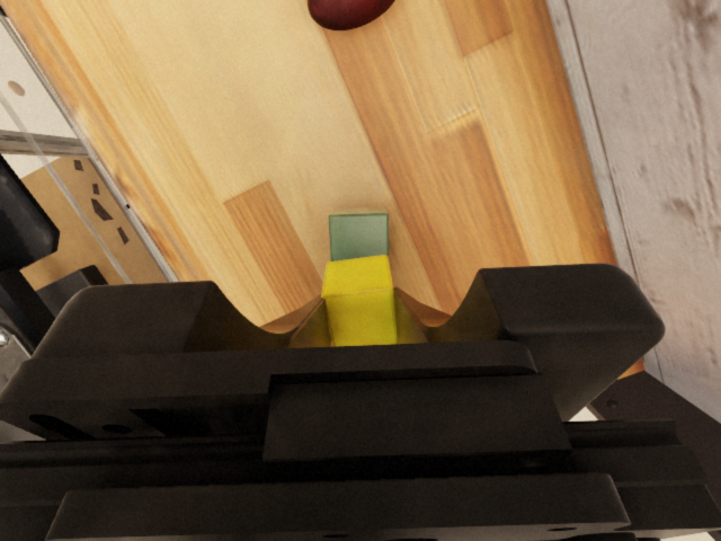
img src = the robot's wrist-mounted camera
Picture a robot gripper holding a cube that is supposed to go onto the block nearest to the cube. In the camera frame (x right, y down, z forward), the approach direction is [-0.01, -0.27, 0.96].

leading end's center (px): (361, 284)
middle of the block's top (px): (360, 273)
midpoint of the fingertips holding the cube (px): (360, 295)
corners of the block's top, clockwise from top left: (327, 214), (389, 212), (390, 326), (334, 328)
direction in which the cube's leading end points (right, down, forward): [-0.01, -0.49, 0.87]
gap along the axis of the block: 14.8 mm
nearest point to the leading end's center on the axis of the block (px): (360, 281)
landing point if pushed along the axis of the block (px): (360, 275)
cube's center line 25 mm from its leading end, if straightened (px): (362, 303)
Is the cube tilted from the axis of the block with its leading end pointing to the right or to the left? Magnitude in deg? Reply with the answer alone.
right, 1°
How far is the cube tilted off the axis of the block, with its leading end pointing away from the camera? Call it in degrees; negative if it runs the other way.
-14
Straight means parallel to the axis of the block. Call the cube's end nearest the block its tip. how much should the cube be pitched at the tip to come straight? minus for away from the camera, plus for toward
-14°
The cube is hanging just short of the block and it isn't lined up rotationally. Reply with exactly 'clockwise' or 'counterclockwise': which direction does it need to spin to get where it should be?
clockwise
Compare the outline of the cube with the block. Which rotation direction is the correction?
Clockwise
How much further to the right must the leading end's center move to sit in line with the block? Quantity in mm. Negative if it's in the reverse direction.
-0.2
